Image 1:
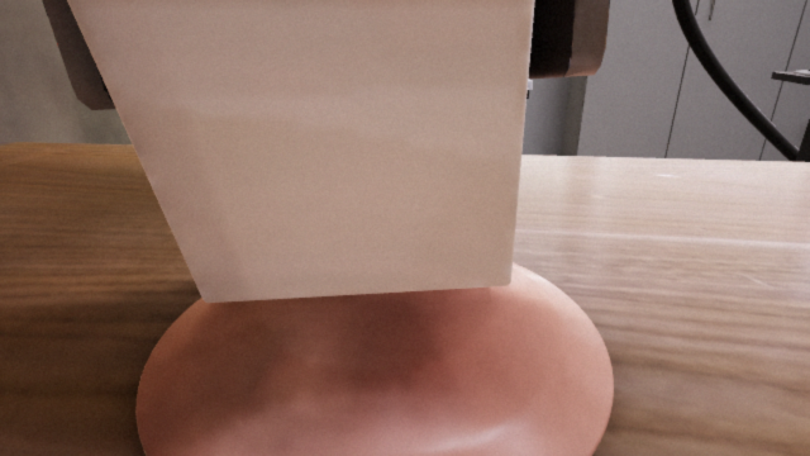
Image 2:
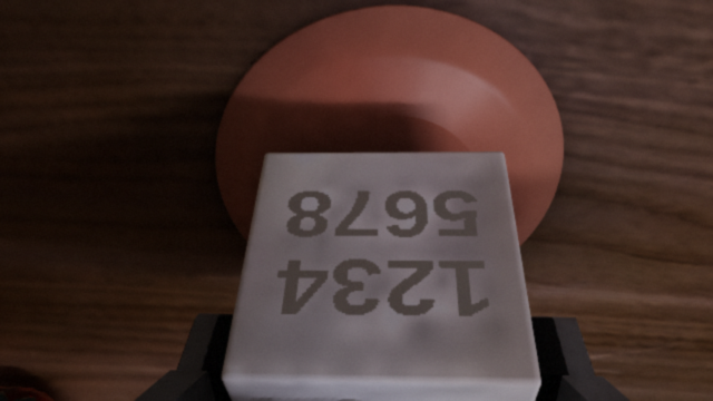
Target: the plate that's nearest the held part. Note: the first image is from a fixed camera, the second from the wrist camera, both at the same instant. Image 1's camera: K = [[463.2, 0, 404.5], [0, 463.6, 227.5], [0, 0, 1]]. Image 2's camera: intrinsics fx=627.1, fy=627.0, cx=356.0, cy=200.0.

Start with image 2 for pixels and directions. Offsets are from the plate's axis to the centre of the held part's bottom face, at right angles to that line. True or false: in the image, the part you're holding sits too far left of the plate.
True
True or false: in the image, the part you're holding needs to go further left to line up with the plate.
False
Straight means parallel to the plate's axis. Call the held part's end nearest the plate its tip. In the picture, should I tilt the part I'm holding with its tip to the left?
Yes
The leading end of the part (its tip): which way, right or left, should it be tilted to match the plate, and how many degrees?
Left, 4°
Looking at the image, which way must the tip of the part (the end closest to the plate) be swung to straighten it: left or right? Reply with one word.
left
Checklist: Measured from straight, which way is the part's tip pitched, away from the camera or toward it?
The tip is pitched 12° toward the camera.
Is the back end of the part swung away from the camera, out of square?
Yes
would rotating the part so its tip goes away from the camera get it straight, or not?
yes
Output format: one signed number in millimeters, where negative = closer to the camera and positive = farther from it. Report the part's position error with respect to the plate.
-4.1
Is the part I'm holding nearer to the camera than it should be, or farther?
It's nearer than it should be.
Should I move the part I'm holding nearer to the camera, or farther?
I should move it farther.
